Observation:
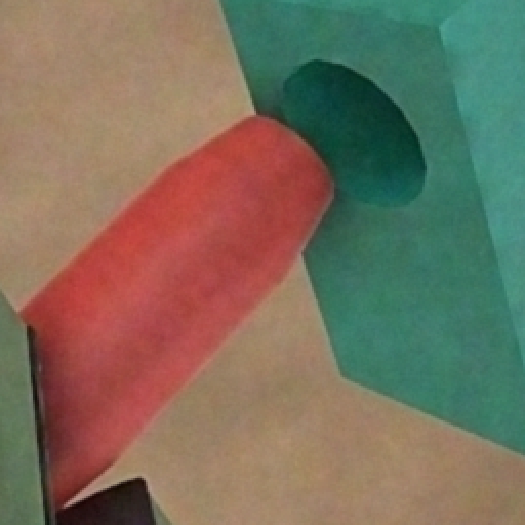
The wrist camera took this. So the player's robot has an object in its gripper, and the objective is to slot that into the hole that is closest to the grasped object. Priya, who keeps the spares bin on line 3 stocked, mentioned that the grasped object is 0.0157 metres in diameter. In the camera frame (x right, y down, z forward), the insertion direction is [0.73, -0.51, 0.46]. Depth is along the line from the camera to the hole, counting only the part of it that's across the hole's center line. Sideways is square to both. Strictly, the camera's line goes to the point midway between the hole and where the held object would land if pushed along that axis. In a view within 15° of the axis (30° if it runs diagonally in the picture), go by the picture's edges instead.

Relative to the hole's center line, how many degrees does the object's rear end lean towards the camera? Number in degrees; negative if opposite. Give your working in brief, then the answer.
If it were straight, the object would be seen about 57° from end-on
It's seen about 64° from end-on
Its rear end leans 64 - 57 = 7° away from the camera, so its leading end points towards the camera
Answer: -7

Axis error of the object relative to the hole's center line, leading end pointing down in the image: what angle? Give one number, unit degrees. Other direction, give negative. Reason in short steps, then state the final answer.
Leading end at (286, 160)
30 mm back along its center line: (83, 369)
If it were straight, that would be at (74, 341)
The difference has a component of 27.2 px down in the image
At about 11.08 px/mm, that's 27.2 / 11.08 = 2.5 mm
Its rear end leans asin(2.5 / 30) = 5° that way, so its leading end points up in the image
Answer: -5

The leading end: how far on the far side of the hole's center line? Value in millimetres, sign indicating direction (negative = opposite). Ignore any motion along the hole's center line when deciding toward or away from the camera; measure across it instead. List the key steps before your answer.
Leading end at (286, 160), hole at (351, 135)
Gap along the axis ≈ 2.3 mm
Pushed straight in, it lands at (300, 148)
Its miss has a component of 46.2 px away from the camera
Scale that way ≈ 5.75 px/mm
Offset = 46.2 / 5.75 = 8.0 mm
Answer: 8.0

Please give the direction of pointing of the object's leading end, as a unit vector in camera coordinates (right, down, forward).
[0.70, -0.62, 0.37]

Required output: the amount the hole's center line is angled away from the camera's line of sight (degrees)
55°
